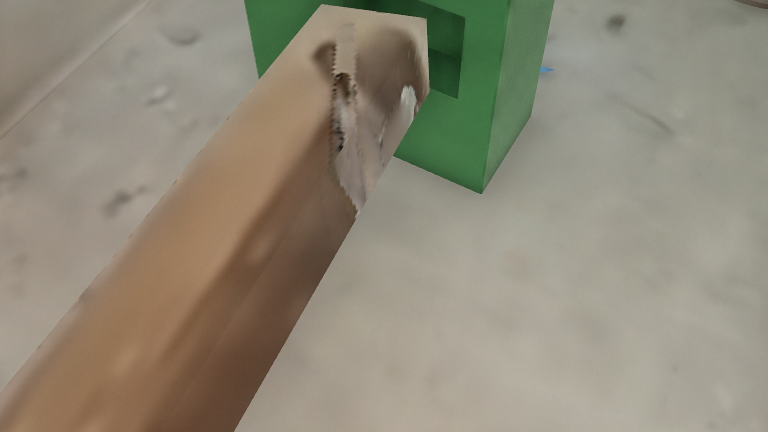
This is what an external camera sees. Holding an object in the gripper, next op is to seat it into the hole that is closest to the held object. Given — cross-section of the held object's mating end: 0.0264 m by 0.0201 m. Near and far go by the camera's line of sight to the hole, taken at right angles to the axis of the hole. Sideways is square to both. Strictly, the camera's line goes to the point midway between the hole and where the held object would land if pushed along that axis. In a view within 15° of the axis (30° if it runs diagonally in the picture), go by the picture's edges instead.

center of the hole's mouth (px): (401, 37)
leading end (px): (377, 47)
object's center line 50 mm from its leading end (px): (277, 182)
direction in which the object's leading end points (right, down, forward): [0.39, -0.67, 0.63]
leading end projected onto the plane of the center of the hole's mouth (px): (388, 33)
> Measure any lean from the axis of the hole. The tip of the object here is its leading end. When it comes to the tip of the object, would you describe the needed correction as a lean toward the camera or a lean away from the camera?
Toward
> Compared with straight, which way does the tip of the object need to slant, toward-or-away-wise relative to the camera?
Toward the camera
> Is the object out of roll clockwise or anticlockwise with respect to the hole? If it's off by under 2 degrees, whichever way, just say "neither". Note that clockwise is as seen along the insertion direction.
anticlockwise
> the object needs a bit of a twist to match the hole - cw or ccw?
cw
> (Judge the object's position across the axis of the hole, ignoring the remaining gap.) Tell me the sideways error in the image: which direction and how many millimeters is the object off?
Left, 2.9 mm
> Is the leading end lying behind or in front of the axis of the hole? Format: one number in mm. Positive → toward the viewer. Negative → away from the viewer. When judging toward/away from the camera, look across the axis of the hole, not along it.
-2.0
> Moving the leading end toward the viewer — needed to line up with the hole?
yes
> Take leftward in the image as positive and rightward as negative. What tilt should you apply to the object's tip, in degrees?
-2°
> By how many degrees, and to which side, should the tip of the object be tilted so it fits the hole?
2° to the right
